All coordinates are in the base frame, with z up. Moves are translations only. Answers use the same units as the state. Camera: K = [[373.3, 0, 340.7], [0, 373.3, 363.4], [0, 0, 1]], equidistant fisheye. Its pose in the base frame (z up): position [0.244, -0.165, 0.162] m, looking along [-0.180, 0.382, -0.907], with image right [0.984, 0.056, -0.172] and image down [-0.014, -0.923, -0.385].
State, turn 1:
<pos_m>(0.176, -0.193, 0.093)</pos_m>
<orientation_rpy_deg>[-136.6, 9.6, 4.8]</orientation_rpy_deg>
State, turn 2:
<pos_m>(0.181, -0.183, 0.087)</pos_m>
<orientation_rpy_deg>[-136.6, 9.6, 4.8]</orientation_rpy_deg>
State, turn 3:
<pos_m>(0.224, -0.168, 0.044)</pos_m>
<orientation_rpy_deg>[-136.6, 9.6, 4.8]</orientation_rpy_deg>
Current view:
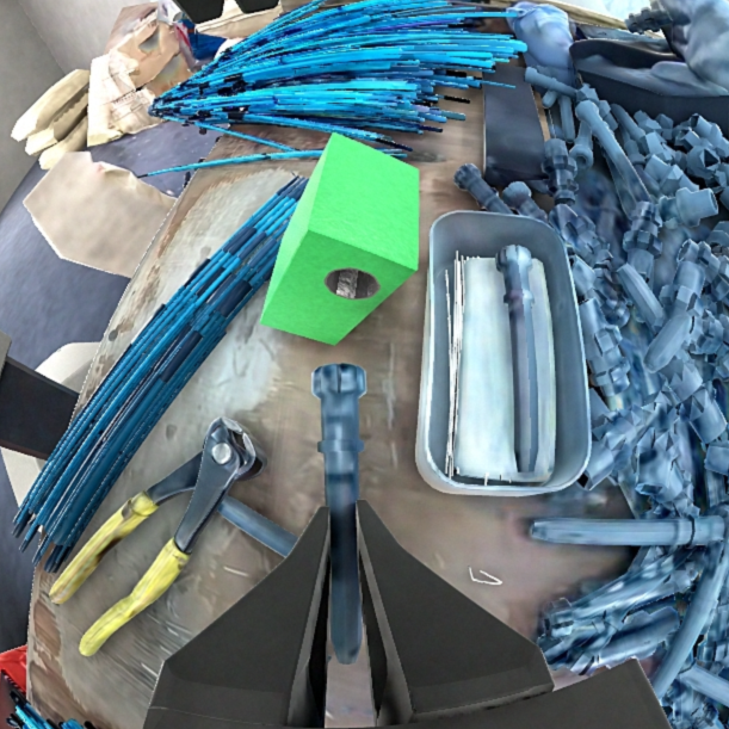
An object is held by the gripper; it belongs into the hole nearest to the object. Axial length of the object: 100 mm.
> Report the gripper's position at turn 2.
(0.181, -0.183, 0.087)
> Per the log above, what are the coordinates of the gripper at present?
(0.224, -0.168, 0.044)
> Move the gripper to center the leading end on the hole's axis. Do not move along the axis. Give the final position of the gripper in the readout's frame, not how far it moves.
(0.225, -0.168, 0.048)
